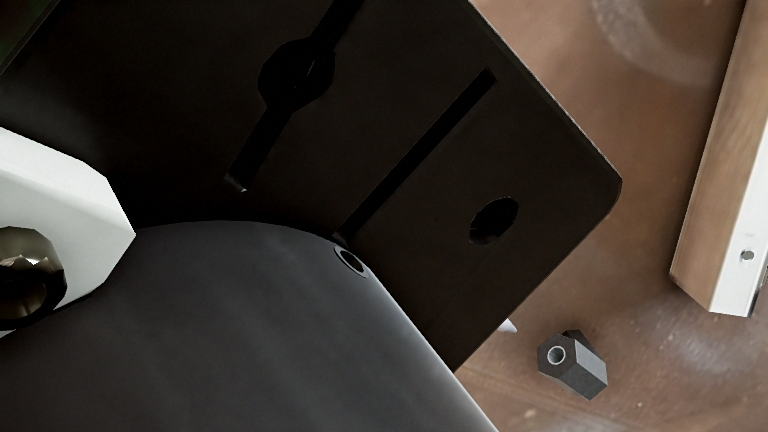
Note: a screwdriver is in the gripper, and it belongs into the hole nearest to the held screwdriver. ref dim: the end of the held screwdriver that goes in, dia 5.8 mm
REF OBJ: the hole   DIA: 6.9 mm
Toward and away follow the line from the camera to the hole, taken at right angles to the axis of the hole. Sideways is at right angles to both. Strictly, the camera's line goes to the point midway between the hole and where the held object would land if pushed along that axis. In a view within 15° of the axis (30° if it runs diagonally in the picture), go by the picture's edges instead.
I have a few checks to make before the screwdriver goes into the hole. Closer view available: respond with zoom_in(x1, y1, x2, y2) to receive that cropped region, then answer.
zoom_in(480, 300, 580, 400)
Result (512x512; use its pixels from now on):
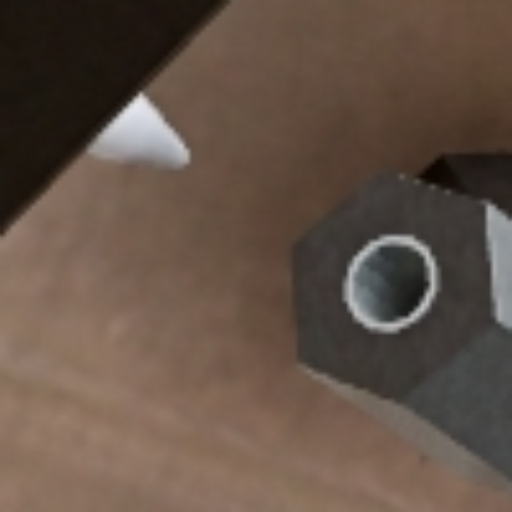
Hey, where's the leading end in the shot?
(176, 156)
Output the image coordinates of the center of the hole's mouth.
(390, 282)
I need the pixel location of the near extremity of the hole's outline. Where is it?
(421, 304)
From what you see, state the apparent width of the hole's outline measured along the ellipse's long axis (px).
85
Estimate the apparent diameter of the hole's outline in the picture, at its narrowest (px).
73
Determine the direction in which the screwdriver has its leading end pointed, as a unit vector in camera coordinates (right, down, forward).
[0.50, 0.32, 0.80]
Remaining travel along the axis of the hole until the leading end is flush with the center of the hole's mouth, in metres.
0.0314 m
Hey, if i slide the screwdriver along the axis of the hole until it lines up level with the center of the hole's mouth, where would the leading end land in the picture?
(362, 291)
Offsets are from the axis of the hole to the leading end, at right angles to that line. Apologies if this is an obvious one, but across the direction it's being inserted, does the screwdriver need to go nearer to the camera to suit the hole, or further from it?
nearer
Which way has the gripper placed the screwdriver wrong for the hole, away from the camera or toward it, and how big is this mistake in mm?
Away from the camera, 1.7 mm.
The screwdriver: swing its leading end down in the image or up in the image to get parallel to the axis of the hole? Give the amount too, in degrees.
Hard to tell from this view: probably between 15 degrees up and 15 degrees down. A closer look or another angle would help.
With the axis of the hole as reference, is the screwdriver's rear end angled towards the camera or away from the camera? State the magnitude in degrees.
Can't tell exactly from this view: probably between 26 degrees towards and 5 degrees away. A closer look or another angle would help.
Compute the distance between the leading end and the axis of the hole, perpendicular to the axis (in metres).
0.0026
